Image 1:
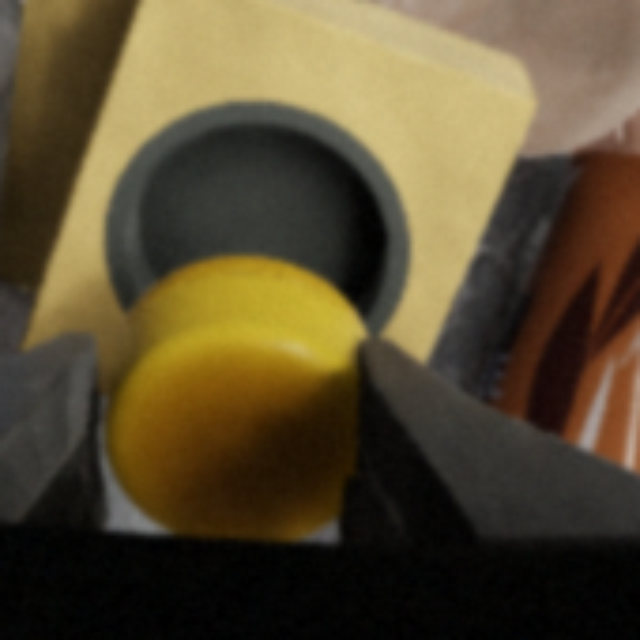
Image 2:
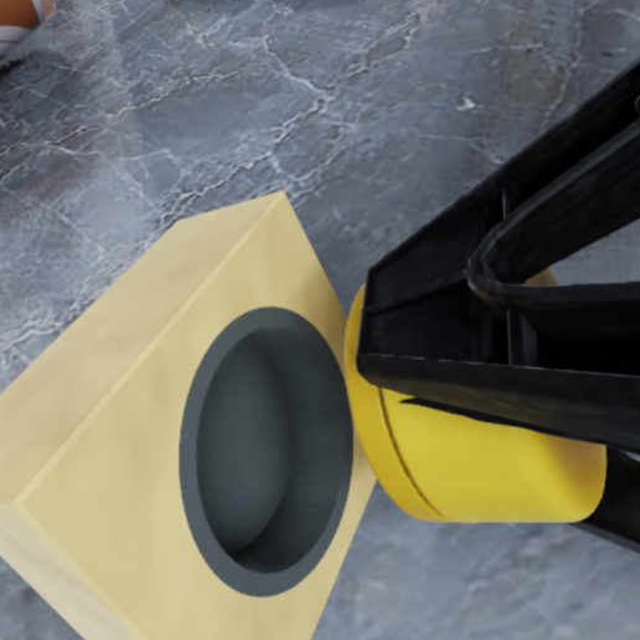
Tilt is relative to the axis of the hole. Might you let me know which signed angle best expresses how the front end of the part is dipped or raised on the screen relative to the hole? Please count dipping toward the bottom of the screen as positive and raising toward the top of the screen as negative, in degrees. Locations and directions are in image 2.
+8°

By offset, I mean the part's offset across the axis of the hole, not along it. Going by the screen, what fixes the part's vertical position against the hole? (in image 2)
Bring it lower

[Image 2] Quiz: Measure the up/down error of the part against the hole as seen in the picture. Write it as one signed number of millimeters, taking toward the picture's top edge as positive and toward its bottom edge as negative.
+8 mm

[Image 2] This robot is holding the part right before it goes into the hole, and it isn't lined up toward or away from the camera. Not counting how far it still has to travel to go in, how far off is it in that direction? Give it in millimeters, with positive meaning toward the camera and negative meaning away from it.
-3 mm
